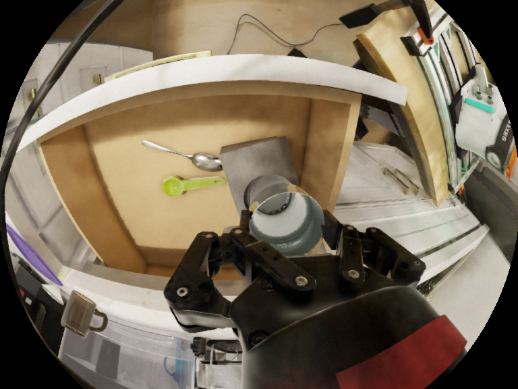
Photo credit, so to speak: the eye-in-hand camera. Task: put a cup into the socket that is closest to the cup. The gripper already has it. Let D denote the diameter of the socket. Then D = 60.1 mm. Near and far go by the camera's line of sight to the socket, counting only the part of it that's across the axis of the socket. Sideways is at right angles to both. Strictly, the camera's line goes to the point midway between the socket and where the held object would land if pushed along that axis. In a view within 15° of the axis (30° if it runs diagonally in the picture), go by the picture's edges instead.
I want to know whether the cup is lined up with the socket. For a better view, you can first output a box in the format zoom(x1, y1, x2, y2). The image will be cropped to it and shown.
zoom(170, 120, 320, 270)
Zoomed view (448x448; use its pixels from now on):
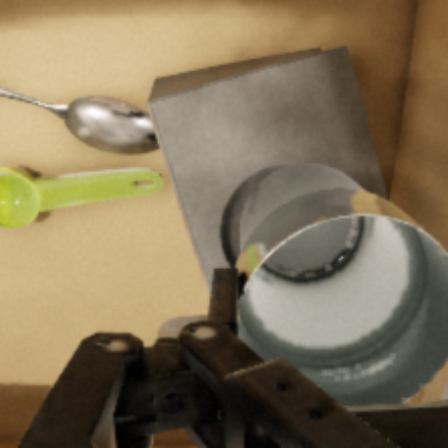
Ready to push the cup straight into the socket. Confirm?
No. Tilt the cup's back end 12 degrees toward the top of the picture and 5 degrees further from the camera, pivoting on its leading end. Shift the cup 7 mm toward the bottom of the picture and 4 mm nearer to the camera. Then slide it straight in.
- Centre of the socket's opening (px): (285, 230)
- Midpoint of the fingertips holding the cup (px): (339, 293)
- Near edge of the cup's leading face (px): (255, 196)
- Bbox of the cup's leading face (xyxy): [247, 167, 360, 276]
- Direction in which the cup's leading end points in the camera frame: [-0.08, -0.30, 0.95]
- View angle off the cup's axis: 20 degrees
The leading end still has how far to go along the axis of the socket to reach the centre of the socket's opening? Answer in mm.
Can't tell exactly at this size: roughly 0 to 18 mm. A closer look would settle it.
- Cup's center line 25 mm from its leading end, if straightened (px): (323, 233)
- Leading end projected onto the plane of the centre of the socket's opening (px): (299, 221)
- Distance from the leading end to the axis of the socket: 8 mm
